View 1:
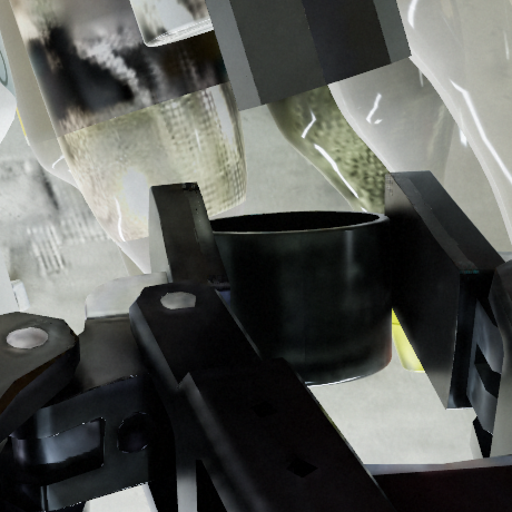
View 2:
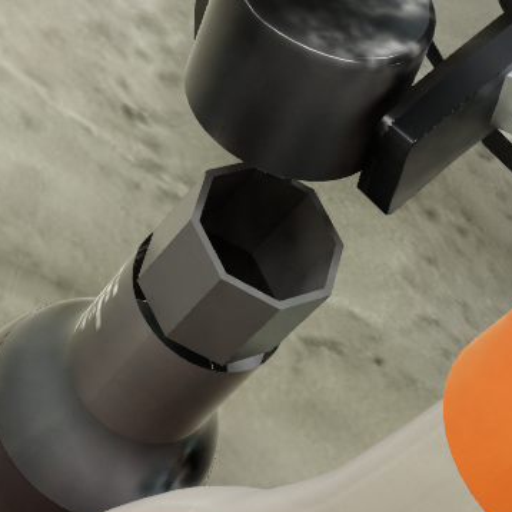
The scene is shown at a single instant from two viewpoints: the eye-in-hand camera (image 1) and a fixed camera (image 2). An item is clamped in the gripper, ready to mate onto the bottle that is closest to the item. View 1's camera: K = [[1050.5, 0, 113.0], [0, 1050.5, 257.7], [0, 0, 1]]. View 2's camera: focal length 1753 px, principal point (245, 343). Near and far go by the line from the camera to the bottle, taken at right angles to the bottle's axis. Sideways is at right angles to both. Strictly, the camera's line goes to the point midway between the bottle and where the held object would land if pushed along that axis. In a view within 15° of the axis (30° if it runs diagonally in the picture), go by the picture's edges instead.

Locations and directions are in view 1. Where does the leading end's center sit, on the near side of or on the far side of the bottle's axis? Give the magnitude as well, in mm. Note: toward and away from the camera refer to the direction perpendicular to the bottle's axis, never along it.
near side, 3.4 mm

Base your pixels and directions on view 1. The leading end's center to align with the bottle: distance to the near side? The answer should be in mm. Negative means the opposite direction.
-3.4

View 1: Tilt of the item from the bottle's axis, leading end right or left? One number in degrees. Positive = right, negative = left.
+14.0

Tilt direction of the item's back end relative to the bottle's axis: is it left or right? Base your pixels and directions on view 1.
left
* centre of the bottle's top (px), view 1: (323, 84)
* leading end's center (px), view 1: (285, 220)
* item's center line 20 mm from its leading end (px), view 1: (291, 339)
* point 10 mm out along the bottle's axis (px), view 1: (341, 143)
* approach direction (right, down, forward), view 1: [-0.31, -0.94, -0.11]
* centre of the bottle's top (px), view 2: (269, 232)
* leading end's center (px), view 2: (284, 105)
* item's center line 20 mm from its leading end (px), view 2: (327, 7)
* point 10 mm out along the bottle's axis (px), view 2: (298, 200)
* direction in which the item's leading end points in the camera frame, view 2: [-0.30, 0.62, 0.73]
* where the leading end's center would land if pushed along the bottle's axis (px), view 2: (228, 169)
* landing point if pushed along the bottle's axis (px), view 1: (251, 107)

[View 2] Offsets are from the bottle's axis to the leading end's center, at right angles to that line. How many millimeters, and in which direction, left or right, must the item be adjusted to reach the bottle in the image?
11.8 mm, right

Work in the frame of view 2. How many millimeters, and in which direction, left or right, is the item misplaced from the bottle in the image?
11.8 mm, left

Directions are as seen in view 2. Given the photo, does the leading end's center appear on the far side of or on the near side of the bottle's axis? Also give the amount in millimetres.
far side, 4.3 mm

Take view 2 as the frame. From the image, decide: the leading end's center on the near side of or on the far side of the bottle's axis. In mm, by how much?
far side, 4.3 mm
